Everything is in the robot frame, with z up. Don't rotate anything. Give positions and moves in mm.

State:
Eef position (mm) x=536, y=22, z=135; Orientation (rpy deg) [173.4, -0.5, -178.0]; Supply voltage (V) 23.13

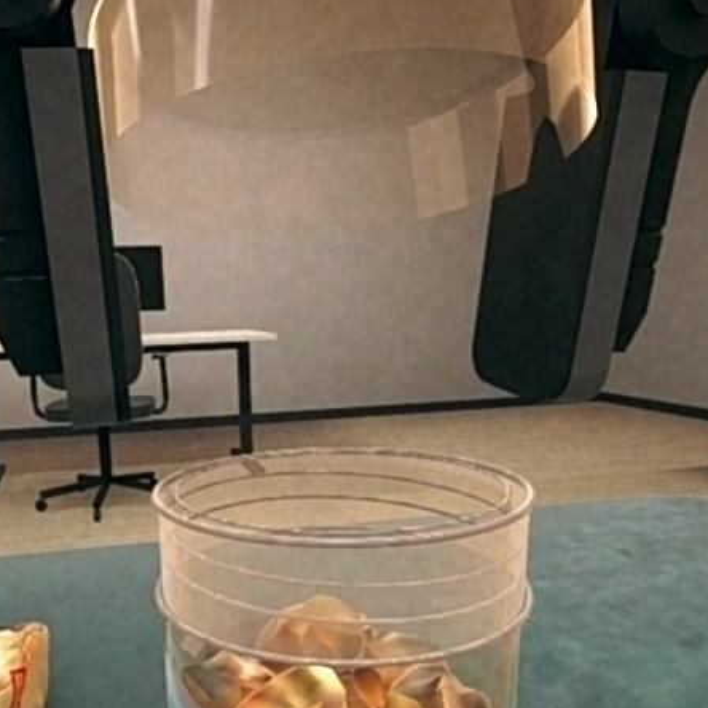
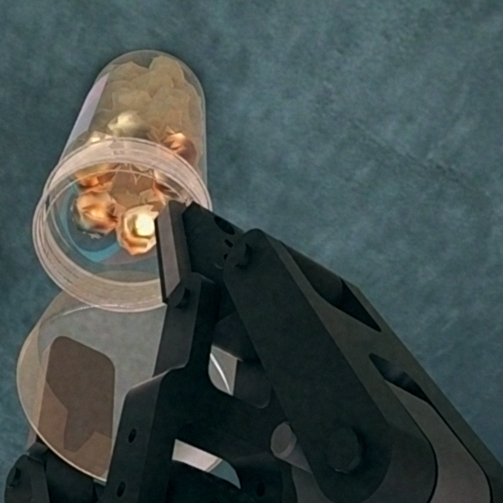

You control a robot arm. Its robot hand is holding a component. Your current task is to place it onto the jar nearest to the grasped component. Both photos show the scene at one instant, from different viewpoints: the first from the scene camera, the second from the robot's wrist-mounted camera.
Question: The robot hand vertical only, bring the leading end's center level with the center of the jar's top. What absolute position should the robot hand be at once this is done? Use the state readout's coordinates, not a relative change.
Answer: x=536, y=22, z=94
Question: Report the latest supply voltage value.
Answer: 23.13 V
